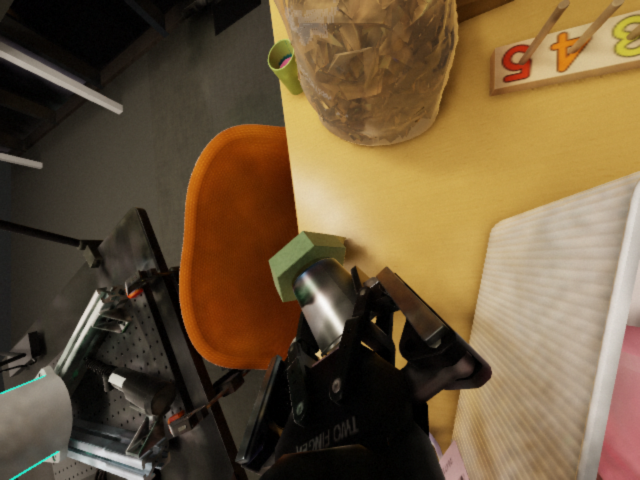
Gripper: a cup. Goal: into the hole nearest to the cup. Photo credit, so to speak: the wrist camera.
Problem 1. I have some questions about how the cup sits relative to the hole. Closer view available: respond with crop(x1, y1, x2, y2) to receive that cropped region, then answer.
crop(250, 240, 370, 360)
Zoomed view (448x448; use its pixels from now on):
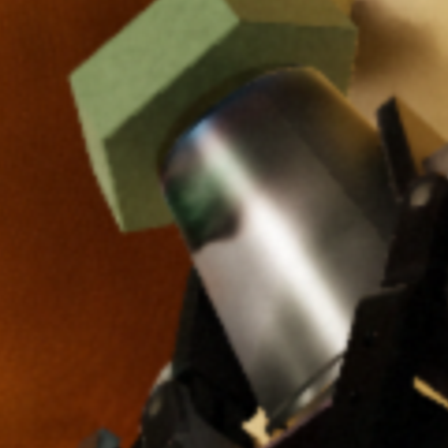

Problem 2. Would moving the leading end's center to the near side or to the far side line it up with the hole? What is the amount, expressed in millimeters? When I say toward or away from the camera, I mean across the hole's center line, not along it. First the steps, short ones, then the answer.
Leading end at (241, 129), hole at (241, 132)
Gap along the axis ≈ 10.7 mm
Pushed straight in, it lands at (223, 103)
Its miss has a component of 34.6 px to the near side
Scale that way ≈ 1.85 px/mm
Offset = 34.6 / 1.85 = 18.7 mm
So: Far side, 18.7 mm

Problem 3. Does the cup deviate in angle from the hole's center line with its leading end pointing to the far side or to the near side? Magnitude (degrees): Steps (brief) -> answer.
If it were straight, the cup would be seen about 59° from end-on
It's seen about 69° from end-on
Its back end leans 69 - 59 = 10° to the far side, so its leading end points to the near side
So: Near side, 10 degrees
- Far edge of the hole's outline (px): (266, 169)
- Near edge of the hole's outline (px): (210, 88)
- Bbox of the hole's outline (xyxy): [156, 62, 317, 196]
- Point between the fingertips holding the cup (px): (315, 193)
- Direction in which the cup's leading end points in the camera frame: [-0.55, -0.68, 0.48]
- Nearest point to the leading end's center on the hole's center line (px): (258, 158)
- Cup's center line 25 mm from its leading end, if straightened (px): (289, 200)
